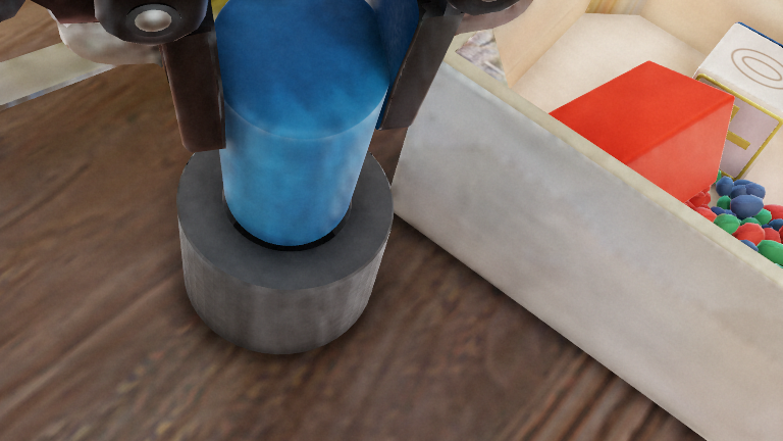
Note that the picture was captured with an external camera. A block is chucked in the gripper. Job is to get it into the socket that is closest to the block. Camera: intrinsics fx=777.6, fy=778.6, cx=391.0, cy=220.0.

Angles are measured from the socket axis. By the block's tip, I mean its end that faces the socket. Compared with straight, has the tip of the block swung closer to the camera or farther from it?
farther
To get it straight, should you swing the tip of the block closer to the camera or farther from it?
closer
